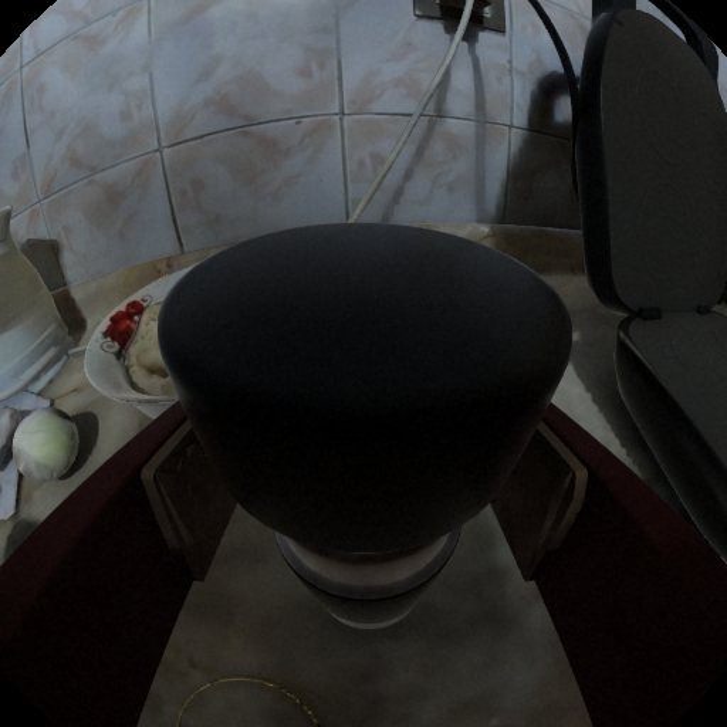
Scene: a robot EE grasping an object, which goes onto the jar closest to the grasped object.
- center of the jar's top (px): (364, 458)
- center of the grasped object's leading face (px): (363, 401)
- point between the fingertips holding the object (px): (363, 414)
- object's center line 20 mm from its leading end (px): (366, 284)
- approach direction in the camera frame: [0.04, 0.78, 0.63]
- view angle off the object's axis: 45.7°
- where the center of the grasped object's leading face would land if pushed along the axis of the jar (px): (366, 456)
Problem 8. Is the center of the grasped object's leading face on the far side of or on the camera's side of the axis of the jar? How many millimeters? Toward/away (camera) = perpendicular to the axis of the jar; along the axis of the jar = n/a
far side, 0.4 mm
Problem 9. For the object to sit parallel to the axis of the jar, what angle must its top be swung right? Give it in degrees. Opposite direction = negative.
-3.1
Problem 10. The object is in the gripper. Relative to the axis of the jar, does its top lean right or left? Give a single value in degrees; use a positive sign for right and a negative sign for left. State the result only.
3.1
